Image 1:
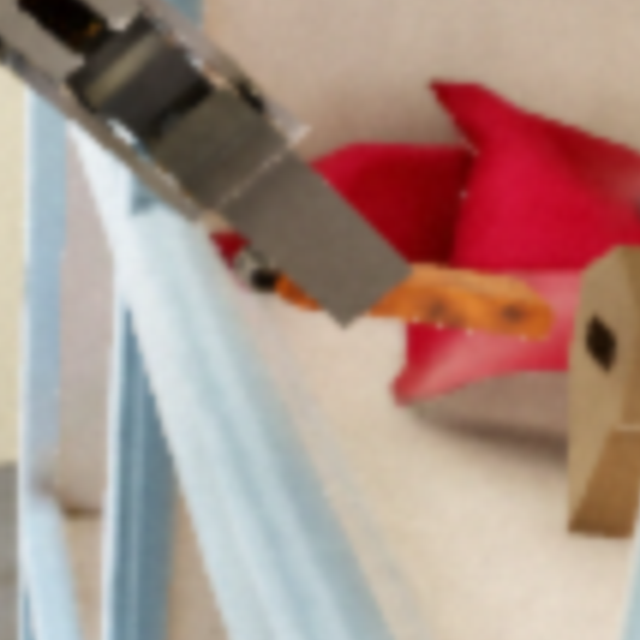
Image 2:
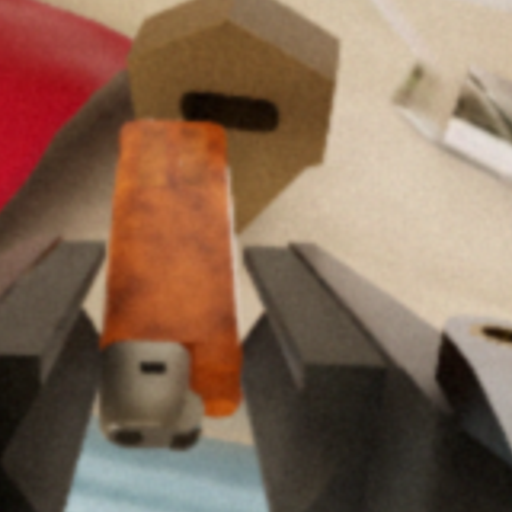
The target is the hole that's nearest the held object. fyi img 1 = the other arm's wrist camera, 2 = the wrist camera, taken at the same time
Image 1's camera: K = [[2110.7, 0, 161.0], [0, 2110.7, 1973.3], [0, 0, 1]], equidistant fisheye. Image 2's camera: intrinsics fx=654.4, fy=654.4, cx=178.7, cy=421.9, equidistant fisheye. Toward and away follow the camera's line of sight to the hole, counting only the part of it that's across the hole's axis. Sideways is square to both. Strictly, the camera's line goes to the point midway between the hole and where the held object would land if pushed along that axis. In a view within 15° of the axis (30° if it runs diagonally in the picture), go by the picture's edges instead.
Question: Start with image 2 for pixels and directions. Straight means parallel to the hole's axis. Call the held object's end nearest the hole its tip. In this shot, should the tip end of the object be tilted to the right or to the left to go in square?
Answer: It should be tilted to the right.

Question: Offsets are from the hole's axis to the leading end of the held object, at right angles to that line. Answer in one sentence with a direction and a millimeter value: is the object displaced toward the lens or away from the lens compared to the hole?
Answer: It is displaced 1.9 mm toward the lens.

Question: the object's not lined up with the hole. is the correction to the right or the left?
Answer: to the right

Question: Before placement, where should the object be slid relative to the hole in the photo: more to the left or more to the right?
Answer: It should be slid more to the right.

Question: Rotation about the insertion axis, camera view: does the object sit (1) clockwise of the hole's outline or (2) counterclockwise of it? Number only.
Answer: 1

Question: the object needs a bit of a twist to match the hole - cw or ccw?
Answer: ccw

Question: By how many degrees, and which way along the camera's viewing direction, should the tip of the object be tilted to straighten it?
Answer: 10° toward the camera

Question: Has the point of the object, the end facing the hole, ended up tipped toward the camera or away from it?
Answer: Away from it
